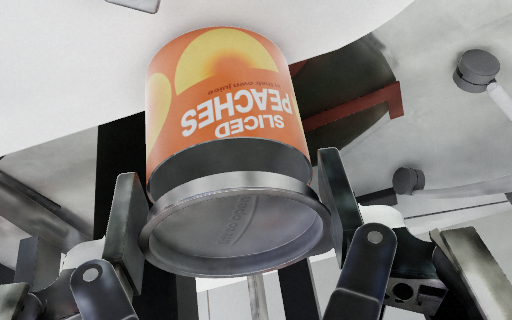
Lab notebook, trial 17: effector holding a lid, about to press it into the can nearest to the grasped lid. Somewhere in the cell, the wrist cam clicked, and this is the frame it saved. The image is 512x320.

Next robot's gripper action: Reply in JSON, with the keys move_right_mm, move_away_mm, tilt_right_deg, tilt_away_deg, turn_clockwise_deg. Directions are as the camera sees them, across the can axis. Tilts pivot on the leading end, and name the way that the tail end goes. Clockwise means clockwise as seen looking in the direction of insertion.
{"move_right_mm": 0.0, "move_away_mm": 9.0, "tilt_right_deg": 1, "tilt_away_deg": 1, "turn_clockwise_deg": 0}
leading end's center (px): (235, 219)
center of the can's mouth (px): (231, 185)
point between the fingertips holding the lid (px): (232, 169)
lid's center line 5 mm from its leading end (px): (236, 232)
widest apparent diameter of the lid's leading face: 175 px
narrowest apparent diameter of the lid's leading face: 83 px
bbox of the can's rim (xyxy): [149, 136, 307, 222]
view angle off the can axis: 59°
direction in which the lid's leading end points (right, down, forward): [-0.12, -0.81, 0.57]
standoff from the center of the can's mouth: 19.6 mm
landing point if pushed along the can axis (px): (229, 172)
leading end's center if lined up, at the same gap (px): (236, 231)
